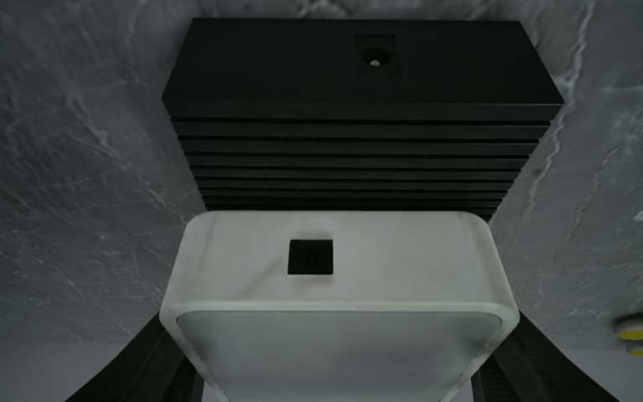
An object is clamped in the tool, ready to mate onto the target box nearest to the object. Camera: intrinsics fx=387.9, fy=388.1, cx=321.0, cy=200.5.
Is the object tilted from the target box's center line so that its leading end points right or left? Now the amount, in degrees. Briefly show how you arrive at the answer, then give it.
Leading end at (333, 311)
20 mm back along its center line: (334, 379)
If it were straight, that would be at (334, 380)
The difference has a component of 0.3 px right
At about 3.56 px/mm, that's 0.3 / 3.56 = 0.1 mm
Its rear end leans asin(0.1 / 20) = 0° that way
Final answer: 0°

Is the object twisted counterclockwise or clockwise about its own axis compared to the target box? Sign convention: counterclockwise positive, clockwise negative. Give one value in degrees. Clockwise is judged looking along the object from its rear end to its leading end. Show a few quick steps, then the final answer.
Across its leading end, its midline runs from (223, 311) to (444, 312)
Matched to the target box, that would run from (223, 310) to (443, 313)
So it's rolled about 1° counterclockwise
Final answer: 1

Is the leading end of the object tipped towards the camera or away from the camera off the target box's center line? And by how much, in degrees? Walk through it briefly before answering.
Leading end at (333, 311)
20 mm back along its center line: (334, 379)
If it were straight, that would be at (334, 380)
The difference has a component of 1.3 px towards the camera
At about 0.81 px/mm, that's 1.3 / 0.81 = 1.6 mm
Its rear end leans asin(1.6 / 20) = 5° that way, so its leading end points away from the camera
Final answer: 5° away

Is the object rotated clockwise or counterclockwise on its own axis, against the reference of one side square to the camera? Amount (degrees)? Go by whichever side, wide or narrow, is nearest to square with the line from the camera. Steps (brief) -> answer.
Across its leading end, its midline runs from (223, 311) to (444, 312)
Square to the camera, that would run from (224, 312) to (444, 311)
So it's rolled about 1° clockwise
Final answer: 1° clockwise

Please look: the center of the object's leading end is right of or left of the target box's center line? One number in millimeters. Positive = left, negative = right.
2.9

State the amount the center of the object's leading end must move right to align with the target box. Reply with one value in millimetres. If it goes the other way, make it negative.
2.9

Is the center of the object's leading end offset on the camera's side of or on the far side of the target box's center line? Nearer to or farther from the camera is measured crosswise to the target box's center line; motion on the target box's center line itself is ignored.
far side

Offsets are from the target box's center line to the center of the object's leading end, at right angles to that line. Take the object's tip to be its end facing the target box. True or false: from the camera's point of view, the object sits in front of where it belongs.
False
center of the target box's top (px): (342, 283)
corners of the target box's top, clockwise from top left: (156, 98), (570, 102), (409, 350), (261, 348)
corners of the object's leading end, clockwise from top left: (177, 206), (498, 207), (415, 367), (248, 365)
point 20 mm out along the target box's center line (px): (344, 350)
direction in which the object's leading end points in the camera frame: [0.01, -0.75, 0.66]
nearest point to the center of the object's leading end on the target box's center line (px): (342, 303)
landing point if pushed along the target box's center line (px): (333, 293)
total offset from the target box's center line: 7.4 mm
